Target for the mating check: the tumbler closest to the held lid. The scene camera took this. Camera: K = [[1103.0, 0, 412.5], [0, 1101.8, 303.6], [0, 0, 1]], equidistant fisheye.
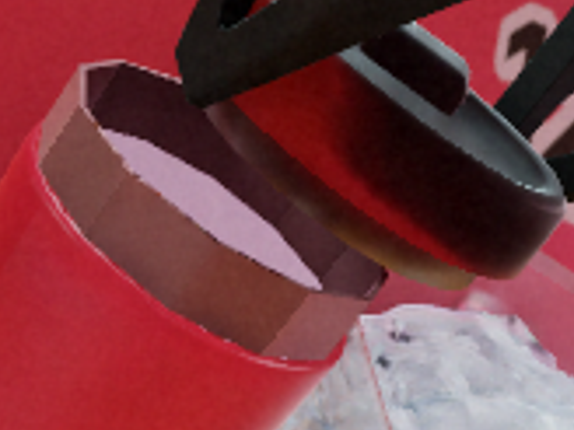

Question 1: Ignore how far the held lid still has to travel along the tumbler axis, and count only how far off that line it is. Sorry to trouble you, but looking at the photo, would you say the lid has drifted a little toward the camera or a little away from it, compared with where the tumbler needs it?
away

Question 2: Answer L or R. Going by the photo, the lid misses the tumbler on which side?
R

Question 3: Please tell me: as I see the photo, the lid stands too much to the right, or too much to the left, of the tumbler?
Too much to the right

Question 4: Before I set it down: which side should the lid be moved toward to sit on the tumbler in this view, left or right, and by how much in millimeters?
Left, 17 millimeters
